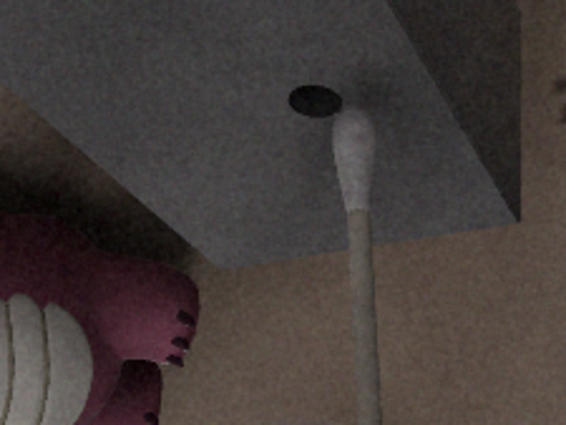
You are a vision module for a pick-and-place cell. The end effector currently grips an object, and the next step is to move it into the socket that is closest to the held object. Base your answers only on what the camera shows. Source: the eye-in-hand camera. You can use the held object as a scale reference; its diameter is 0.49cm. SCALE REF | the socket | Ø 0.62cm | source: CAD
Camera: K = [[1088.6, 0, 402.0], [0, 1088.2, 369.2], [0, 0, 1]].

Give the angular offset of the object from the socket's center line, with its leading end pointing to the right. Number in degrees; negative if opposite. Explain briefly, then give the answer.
Leading end at [353, 103]
30 mm back along its center line: [366, 352]
If it were straight, that would be at [335, 349]
The difference has a component of 30.7 px to the right
At about 9.82 px/mm, that's 30.7 / 9.82 = 3.1 mm
Its tail end leans asin(3.1 / 30) = 6° that way, so its leading end points to the left
So: -6

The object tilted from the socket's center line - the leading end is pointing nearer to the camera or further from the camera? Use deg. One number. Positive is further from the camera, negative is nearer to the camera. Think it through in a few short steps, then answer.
If it were straight, the object would be seen about 54° from end-on
It's seen about 55° from end-on
Its tail end leans 55 - 54 = 1° further from the camera, so its leading end points nearer to the camera
So: -1

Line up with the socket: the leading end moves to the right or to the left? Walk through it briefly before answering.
Leading end at [353, 103], socket at [315, 101]
Gap along the axis ≈ 1.2 mm
Pushed straight in, it lands at [353, 95]
Its miss has a component of 37.9 px to the right
Scale that way ≈ 8.88 px/mm
Offset = 37.9 / 8.88 = 4.3 mm
So: left

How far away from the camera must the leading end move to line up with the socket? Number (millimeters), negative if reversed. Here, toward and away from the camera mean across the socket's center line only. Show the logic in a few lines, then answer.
Leading end at [353, 103], socket at [315, 101]
Gap along the axis ≈ 1.2 mm
Pushed straight in, it lands at [353, 95]
Its miss has a component of 10.3 px nearer to the camera
Scale that way ≈ 5.33 px/mm
Offset = 10.3 / 5.33 = 1.9 mm
So: +1.9

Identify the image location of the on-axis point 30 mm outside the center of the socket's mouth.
[294, 343]

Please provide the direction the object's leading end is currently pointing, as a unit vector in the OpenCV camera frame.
[-0.06, -0.93, 0.35]

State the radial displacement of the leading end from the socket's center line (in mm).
4.7
